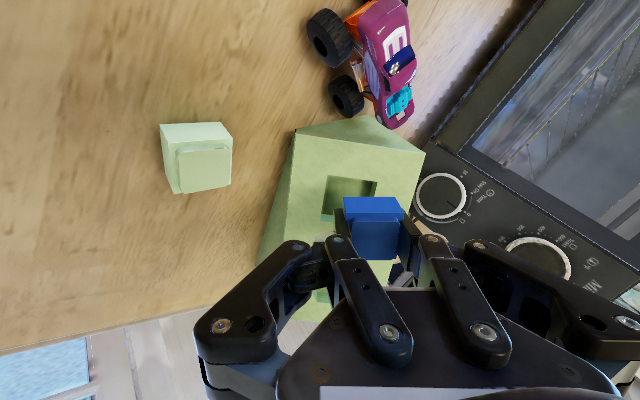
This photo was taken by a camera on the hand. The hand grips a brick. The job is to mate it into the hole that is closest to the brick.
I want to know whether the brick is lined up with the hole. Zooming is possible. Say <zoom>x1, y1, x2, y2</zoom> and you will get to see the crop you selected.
<zoom>290, 140, 450, 300</zoom>
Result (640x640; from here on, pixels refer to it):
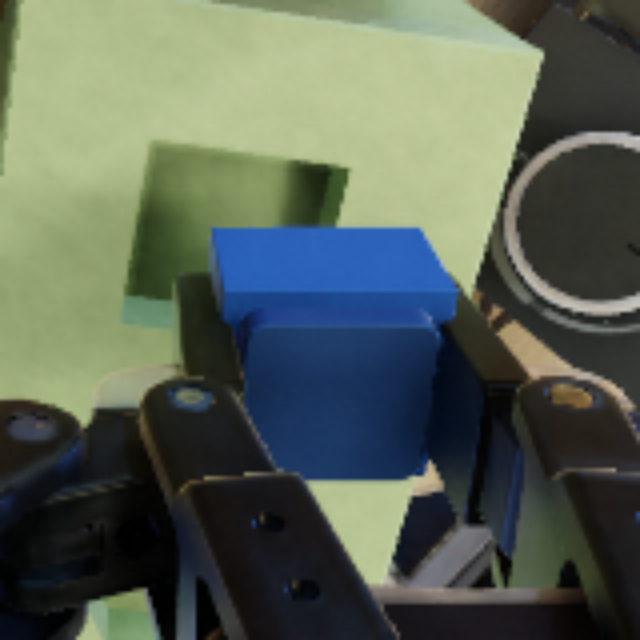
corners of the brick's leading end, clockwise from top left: (210, 226), (421, 226), (395, 401), (201, 401)

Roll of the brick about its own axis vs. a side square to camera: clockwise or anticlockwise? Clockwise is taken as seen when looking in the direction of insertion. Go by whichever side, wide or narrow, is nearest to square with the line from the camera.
clockwise
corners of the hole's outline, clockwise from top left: (150, 139), (351, 167), (307, 347), (119, 323)

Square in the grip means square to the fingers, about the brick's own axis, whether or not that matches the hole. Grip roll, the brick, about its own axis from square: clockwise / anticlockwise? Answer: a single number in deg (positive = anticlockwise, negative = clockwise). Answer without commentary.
0
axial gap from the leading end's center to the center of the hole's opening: 25.7 mm
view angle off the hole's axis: 23°
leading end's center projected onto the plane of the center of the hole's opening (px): (282, 254)
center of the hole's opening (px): (232, 247)

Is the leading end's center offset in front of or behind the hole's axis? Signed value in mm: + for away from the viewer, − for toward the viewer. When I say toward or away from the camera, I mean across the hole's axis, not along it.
4.5

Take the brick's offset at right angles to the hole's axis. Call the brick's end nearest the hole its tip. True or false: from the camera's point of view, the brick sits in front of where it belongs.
False

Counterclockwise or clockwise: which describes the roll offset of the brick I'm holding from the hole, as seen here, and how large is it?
Counterclockwise, 8°.

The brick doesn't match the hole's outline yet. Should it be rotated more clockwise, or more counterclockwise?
It should be rotated more clockwise.
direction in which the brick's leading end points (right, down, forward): [-0.01, -0.46, 0.89]
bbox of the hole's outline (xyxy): [119, 139, 351, 347]
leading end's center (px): (307, 317)
